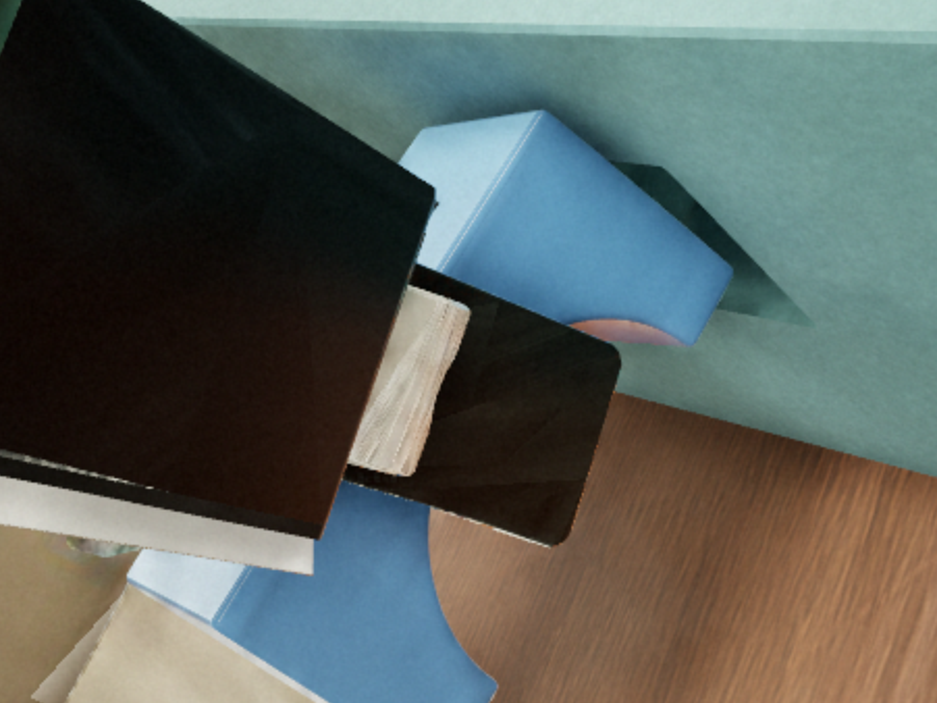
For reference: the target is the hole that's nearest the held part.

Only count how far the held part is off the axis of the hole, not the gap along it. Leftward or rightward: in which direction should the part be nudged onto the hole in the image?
Rightward
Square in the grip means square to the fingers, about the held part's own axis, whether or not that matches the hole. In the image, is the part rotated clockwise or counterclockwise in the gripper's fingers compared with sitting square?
counterclockwise
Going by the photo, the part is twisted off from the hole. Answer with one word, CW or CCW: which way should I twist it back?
CW
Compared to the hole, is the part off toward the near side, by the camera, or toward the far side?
Toward the near side, 3 mm.
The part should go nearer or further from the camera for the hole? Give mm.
Further, 3 mm.
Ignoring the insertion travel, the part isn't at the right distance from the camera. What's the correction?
Move it farther from the camera.
